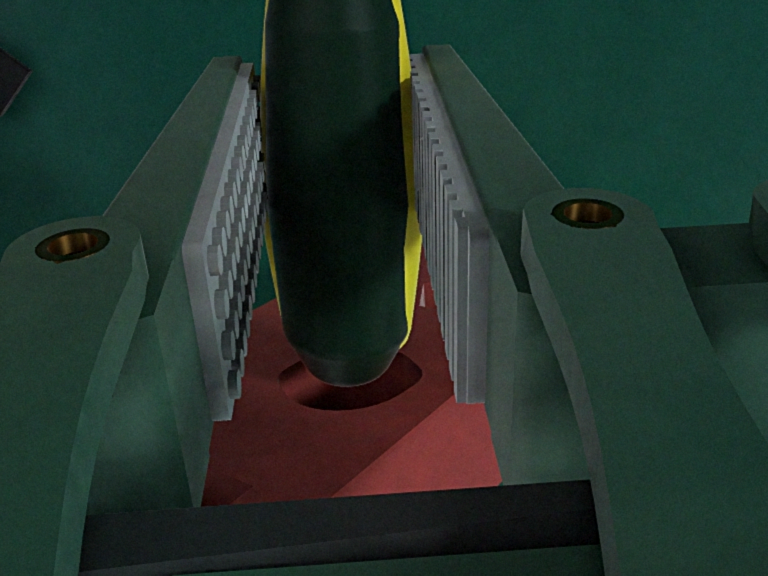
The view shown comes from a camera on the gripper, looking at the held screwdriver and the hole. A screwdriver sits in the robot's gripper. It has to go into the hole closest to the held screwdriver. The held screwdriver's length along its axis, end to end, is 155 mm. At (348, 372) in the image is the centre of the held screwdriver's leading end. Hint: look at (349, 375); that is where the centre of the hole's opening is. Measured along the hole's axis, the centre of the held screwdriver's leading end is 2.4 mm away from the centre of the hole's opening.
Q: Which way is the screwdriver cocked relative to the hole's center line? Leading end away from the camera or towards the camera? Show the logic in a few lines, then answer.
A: If it were straight, the screwdriver would be seen about 62° from end-on
It's seen about 58° from end-on
Its back end leans 62 - 58 = 4° towards the camera, so its leading end points away from the camera
So: Away
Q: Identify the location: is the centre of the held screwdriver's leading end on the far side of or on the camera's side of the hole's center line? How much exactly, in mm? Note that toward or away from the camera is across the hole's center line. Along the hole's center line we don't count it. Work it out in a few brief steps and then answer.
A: Leading end at (348, 372), hole at (349, 375)
Gap along the axis ≈ 2.4 mm
Pushed straight in, it lands at (349, 383)
Its miss has a component of 8.2 px towards the camera
Scale that way ≈ 2.54 px/mm
Offset = 8.2 / 2.54 = 3.2 mm
So: 3.2 mm to the camera's side
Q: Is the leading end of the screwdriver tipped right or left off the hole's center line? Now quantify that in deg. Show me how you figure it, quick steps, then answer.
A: Leading end at (348, 372)
50 mm back along its center line: (338, 105)
If it were straight, that would be at (318, 102)
The difference has a component of 19.4 px right
At about 6.21 px/mm, that's 19.4 / 6.21 = 3.1 mm
Its back end leans asin(3.1 / 50) = 4° that way, so its leading end points left
So: 4° left
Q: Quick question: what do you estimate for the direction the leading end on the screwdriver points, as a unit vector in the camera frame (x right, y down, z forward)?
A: [0.01, 0.90, 0.44]
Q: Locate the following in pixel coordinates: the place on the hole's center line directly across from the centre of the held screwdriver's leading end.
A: (348, 364)
